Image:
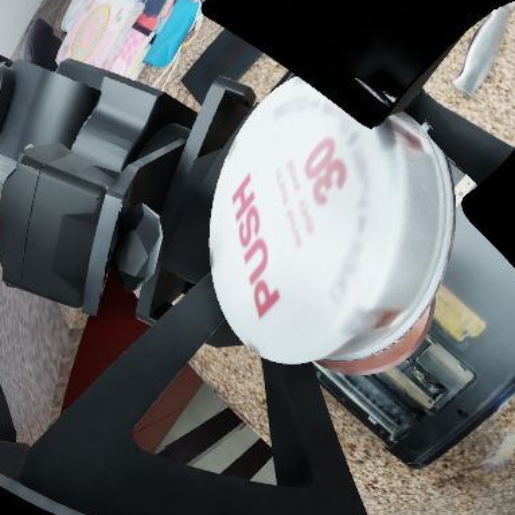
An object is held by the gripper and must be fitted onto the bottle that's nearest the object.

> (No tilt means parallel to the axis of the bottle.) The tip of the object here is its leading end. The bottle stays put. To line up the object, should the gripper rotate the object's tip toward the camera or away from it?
Rotate the tip 24° away from the camera.
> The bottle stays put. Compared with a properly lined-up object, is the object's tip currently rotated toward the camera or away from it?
The tip is rotated 24° toward the camera.
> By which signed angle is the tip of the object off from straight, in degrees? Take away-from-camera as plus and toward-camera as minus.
-24°
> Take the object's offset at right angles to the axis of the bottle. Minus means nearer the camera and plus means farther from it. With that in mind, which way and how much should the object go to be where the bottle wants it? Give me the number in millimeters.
+8 mm
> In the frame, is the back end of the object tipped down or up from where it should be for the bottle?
up
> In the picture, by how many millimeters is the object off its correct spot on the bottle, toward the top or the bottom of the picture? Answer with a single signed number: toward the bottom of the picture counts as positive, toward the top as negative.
-20 mm
